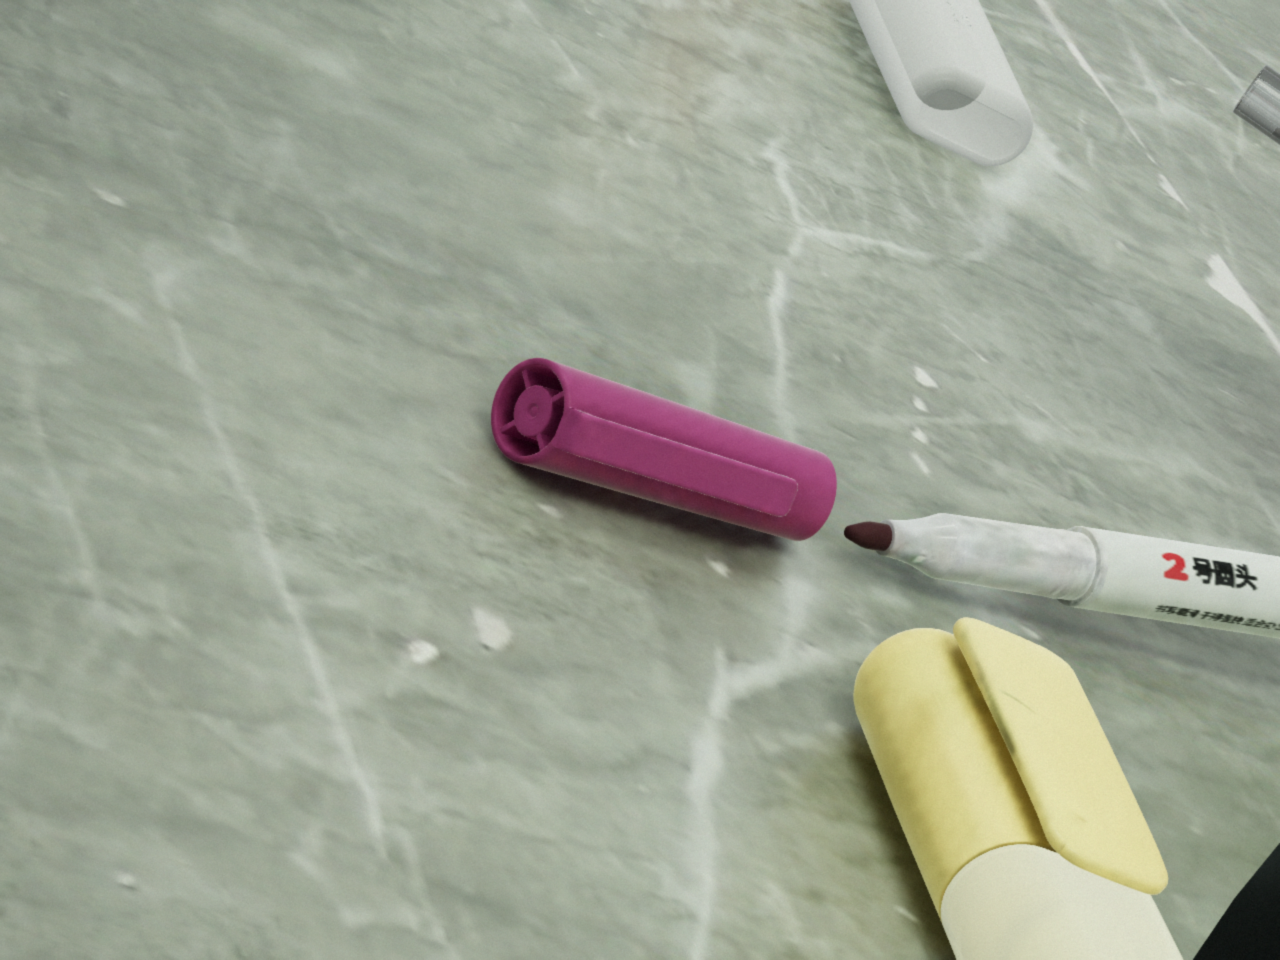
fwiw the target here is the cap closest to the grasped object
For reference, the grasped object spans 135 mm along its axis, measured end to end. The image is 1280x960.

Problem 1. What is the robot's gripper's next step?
Swing the grasped object's back end 7° down in the image and 2° farther from the camera, pivoting on its leading end. Move the grasped object 3 mm up in the image. Then slide it straight in.
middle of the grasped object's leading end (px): (845, 531)
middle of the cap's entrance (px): (806, 496)
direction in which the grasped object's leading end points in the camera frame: [-0.83, -0.13, -0.55]
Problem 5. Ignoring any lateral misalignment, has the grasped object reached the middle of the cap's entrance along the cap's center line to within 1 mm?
no
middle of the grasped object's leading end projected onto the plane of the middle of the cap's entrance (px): (805, 519)
